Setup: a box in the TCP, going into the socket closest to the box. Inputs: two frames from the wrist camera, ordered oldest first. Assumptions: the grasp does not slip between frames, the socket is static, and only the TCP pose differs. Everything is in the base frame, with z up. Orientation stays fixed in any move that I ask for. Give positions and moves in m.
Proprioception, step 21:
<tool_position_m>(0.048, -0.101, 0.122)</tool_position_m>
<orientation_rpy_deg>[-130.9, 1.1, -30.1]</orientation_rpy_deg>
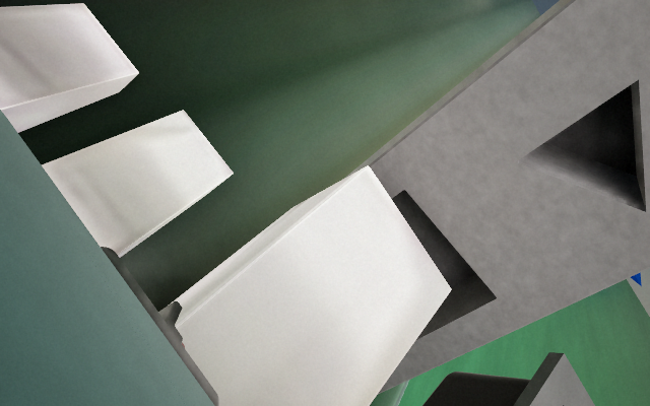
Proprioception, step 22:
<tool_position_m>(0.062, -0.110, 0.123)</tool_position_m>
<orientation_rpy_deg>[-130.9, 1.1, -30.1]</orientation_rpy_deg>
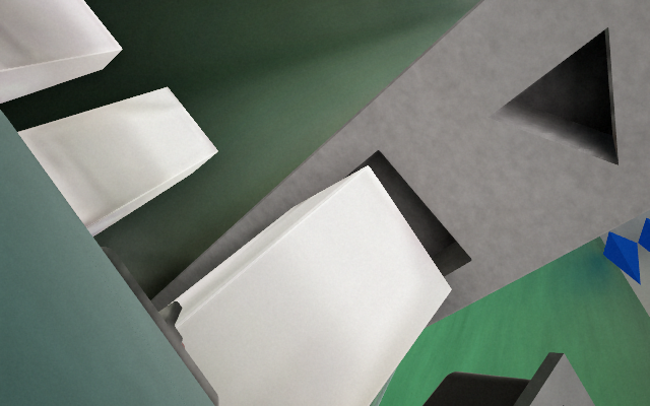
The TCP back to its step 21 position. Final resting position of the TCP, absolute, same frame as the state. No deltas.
(0.048, -0.101, 0.122)

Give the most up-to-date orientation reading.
[-130.9, 1.1, -30.1]
